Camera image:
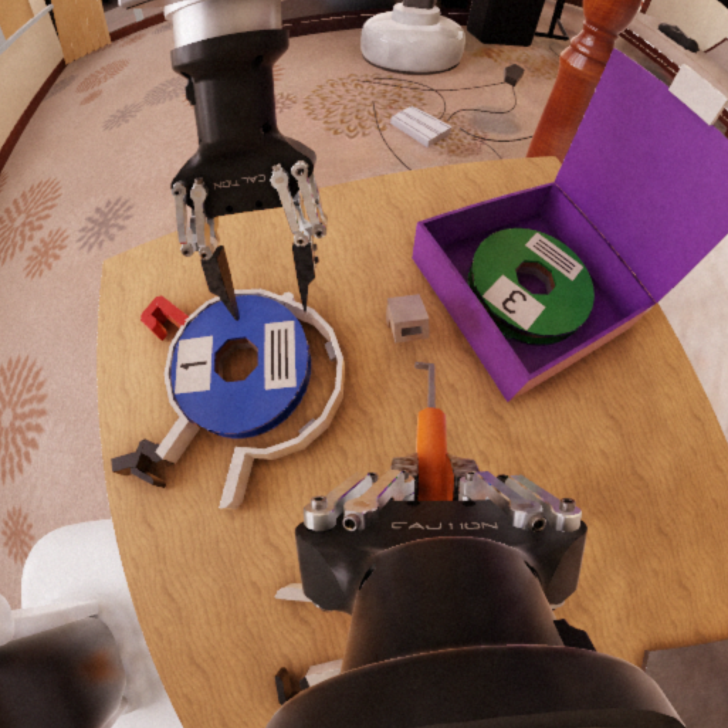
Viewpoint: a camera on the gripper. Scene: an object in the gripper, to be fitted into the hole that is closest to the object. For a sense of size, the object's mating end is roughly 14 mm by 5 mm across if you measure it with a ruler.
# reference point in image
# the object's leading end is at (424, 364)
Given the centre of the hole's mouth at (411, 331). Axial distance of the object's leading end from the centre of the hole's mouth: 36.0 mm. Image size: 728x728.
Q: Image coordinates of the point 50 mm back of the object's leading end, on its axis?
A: (423, 416)
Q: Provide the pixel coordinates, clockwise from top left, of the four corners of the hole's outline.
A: (401, 328), (422, 325), (422, 333), (401, 336)
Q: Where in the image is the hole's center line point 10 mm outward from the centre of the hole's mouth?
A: (414, 338)
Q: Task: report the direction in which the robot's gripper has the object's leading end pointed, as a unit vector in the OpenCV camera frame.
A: [0.00, -0.65, 0.76]
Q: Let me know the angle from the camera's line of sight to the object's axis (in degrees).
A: 40°
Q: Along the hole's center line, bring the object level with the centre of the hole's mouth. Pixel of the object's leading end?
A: (415, 335)
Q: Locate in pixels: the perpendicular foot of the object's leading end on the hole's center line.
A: (421, 359)
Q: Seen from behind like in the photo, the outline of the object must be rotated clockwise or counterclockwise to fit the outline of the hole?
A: counterclockwise
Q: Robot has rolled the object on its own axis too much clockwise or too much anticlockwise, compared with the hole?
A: clockwise
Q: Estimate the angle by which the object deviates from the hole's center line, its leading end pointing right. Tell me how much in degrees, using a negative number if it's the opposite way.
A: 12
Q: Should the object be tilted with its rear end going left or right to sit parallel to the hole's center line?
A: Right
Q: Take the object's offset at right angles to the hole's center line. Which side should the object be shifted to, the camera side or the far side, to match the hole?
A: The camera side, 5 mm.
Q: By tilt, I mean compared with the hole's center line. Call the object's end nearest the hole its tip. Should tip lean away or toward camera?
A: toward
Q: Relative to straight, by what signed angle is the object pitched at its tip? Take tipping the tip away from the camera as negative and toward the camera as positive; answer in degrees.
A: -4°
